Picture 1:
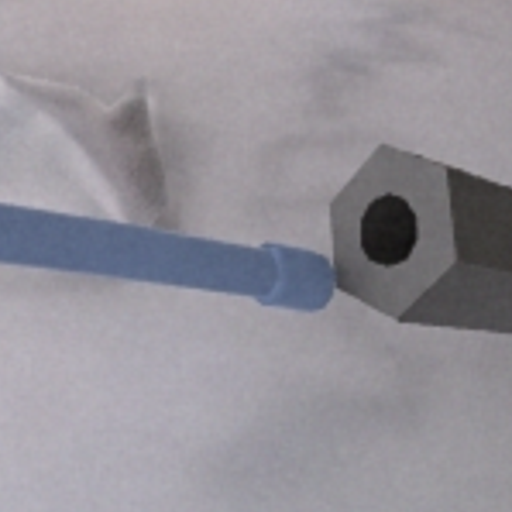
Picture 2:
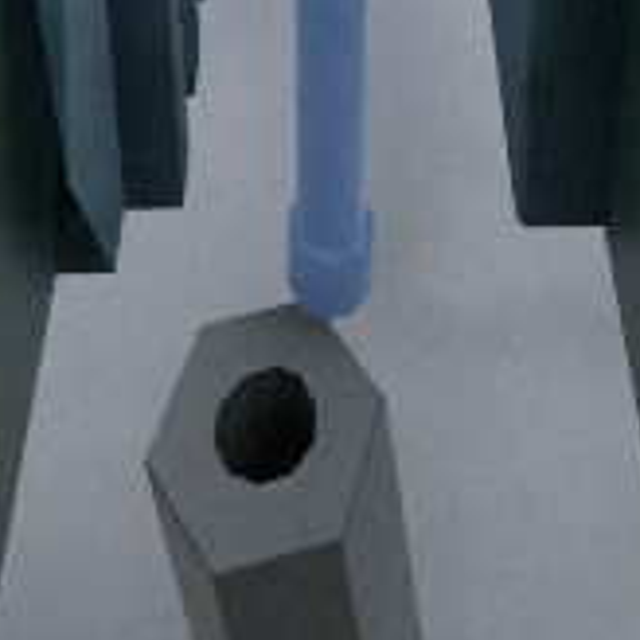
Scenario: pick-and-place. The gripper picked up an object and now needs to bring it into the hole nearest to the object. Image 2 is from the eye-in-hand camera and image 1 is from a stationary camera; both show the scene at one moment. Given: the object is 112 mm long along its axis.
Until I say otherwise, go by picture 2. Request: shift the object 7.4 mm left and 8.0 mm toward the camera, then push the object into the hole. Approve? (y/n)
No. Swing the object's tail end 5.2 degrees left, pivoting on its leading end. Then make that move, and slide it straight in.
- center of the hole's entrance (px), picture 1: [388, 230]
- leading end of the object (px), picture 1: [317, 282]
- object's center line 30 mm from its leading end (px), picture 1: [74, 237]
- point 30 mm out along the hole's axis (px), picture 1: [155, 184]
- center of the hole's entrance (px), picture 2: [265, 425]
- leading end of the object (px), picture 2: [331, 280]
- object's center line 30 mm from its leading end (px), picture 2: [326, 33]
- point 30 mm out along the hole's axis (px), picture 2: [212, 171]
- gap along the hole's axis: 0.9 mm
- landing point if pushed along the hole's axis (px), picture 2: [332, 287]
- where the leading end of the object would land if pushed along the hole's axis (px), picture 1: [322, 283]
